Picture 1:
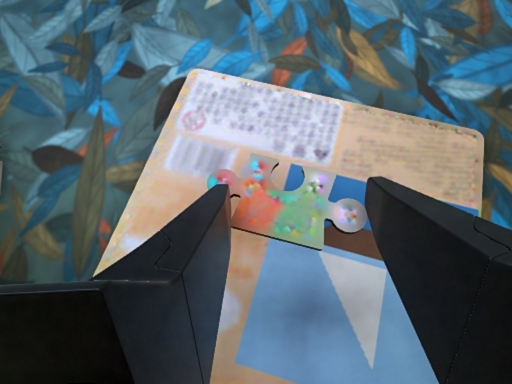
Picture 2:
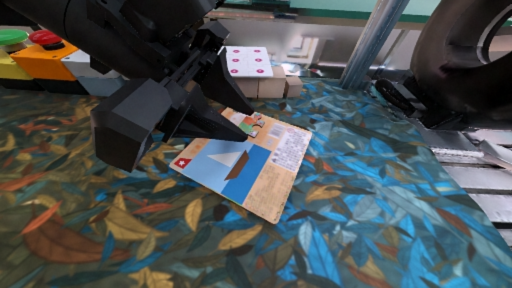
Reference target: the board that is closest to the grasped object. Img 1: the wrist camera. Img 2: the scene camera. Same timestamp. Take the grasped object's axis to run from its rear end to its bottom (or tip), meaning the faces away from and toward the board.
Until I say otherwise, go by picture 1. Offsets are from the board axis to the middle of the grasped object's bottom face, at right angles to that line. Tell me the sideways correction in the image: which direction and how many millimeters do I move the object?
Right, 6.5 mm
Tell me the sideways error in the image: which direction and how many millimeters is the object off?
Left, 6.5 mm
